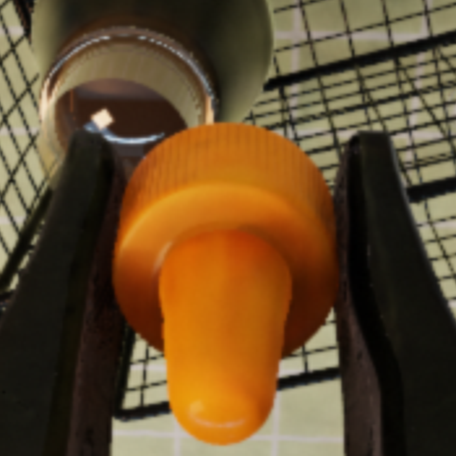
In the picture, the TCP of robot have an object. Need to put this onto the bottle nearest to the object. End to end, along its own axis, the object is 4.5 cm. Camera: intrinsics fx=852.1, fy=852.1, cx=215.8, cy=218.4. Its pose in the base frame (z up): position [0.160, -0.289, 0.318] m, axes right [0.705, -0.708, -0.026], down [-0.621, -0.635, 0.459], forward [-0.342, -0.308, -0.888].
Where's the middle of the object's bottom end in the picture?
[227, 218]
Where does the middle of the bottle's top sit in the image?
[126, 122]
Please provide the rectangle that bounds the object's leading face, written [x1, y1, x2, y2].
[122, 120, 332, 305]
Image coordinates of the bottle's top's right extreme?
[199, 136]
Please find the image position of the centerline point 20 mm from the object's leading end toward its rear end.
[225, 292]
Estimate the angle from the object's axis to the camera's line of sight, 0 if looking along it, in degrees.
28
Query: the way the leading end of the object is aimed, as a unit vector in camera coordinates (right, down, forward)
[0.03, -0.48, 0.88]
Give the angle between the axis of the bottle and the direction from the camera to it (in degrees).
22
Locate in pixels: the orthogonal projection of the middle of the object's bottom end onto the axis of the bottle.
[104, 187]
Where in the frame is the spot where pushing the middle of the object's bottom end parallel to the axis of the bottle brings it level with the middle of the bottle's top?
[229, 149]
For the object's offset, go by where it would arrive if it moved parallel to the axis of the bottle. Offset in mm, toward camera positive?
-1.5 mm
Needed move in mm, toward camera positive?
1.5 mm
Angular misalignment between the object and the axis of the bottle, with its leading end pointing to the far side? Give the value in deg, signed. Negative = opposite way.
-1
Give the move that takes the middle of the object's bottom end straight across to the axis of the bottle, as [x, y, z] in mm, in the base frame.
[-9.3, 16.3, 0.0]
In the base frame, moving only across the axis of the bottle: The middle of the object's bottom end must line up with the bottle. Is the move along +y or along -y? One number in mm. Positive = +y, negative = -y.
+16.3
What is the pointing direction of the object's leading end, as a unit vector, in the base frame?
[0.01, 0.01, -1.00]
